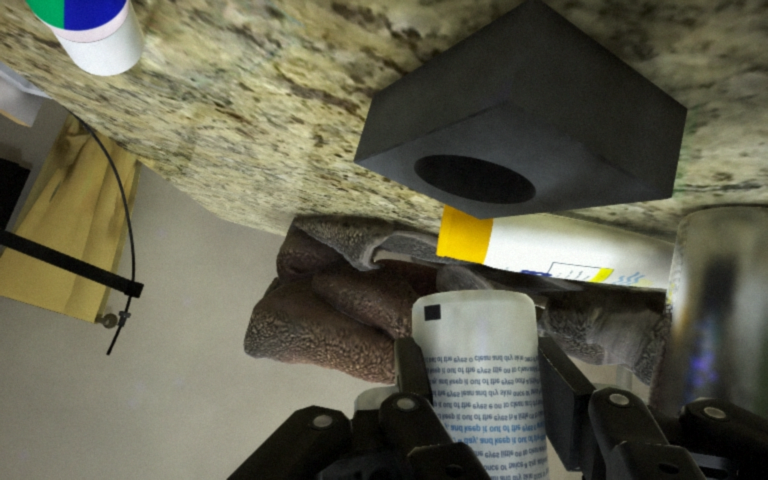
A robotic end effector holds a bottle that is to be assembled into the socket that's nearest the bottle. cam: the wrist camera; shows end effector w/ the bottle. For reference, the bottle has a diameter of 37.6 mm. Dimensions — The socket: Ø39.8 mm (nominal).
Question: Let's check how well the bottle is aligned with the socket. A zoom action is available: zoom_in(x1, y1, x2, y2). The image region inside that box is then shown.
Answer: zoom_in(240, 20, 700, 480)
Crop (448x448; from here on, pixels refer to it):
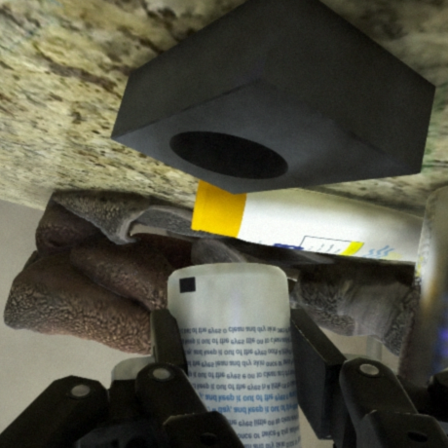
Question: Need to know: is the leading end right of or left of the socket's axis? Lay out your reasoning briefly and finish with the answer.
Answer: Leading end at [225, 269], socket at [227, 157]
Gap along the axis ≈ 36.0 mm
Pushed straight in, it lands at [251, 165]
Its miss has a component of 25.4 px right
Scale that way ≈ 3.05 px/mm
Offset = 25.4 / 3.05 = 8.3 mm
=> Right
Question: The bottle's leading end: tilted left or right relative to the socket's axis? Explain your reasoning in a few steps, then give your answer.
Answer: Leading end at [225, 269]
30 mm back along its center line: [231, 367]
If it were straight, that would be at [202, 363]
The difference has a component of 28.6 px right
At about 3.32 px/mm, that's 28.6 / 3.32 = 8.6 mm
Its rear end leans asin(8.6 / 30) = 17° that way, so its leading end points left
=> Left
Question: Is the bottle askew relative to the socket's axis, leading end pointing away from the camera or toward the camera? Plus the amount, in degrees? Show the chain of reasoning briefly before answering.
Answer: If it were straight, the bottle would be seen about 83° from end-on
It's seen about 82° from end-on
Its rear end leans 83 - 82 = 1° toward the camera, so its leading end points away from the camera
=> 1° away
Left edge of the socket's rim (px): [169, 144]
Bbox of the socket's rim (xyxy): [169, 131, 288, 179]
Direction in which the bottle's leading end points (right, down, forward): [-0.01, -0.97, 0.25]
